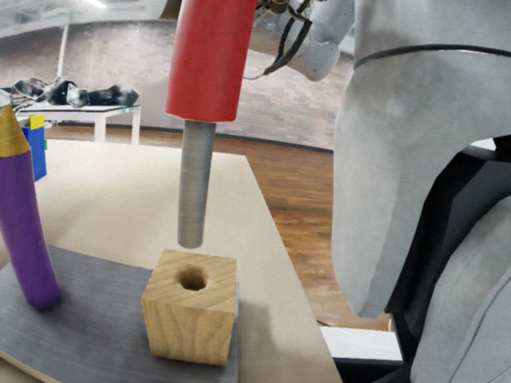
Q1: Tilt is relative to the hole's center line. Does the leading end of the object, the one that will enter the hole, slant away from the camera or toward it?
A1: away
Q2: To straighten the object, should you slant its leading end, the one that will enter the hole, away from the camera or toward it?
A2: toward
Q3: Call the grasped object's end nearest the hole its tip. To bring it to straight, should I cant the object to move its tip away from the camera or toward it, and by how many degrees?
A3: Tip toward the camera, 4°
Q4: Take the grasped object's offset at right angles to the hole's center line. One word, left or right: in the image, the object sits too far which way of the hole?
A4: left
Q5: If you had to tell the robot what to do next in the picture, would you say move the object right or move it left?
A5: I'd say move it right.
